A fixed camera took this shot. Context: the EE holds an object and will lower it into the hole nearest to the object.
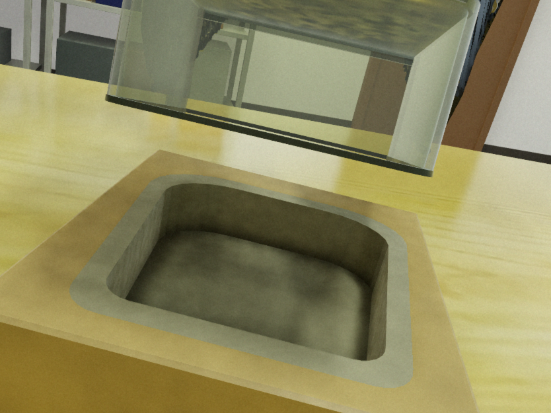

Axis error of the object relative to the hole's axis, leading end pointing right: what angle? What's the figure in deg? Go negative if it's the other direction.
0

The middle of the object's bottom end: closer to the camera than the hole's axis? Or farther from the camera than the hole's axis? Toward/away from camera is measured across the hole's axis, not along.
Closer

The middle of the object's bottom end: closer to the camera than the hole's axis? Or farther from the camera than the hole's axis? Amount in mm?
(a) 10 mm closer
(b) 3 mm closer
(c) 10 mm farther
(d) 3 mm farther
b

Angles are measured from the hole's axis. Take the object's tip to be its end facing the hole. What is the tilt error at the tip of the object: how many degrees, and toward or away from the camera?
13° toward the camera

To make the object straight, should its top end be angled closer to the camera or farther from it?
It should be angled closer to the camera.

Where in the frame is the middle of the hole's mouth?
(265, 249)

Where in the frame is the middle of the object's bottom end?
(279, 136)

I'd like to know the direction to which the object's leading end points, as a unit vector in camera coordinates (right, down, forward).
[-0.22, 0.96, 0.18]

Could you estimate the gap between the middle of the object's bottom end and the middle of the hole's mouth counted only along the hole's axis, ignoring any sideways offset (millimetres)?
25

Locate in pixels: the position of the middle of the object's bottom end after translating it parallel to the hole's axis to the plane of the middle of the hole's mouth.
(252, 253)
